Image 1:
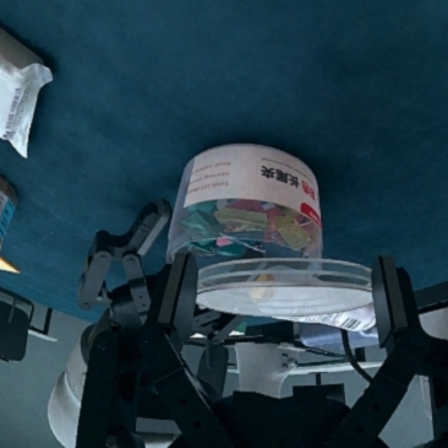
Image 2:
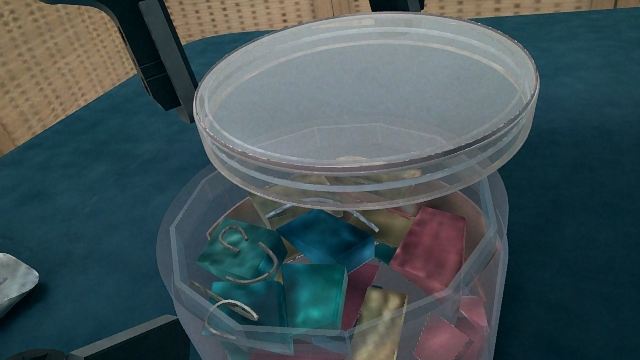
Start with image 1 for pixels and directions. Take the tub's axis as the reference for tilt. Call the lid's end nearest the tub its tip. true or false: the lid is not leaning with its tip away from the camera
true
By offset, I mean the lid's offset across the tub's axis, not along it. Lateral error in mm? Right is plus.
24.1 mm
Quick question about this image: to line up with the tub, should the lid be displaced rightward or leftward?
It should be displaced leftward.
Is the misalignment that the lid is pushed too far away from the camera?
No
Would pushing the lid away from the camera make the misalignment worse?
No
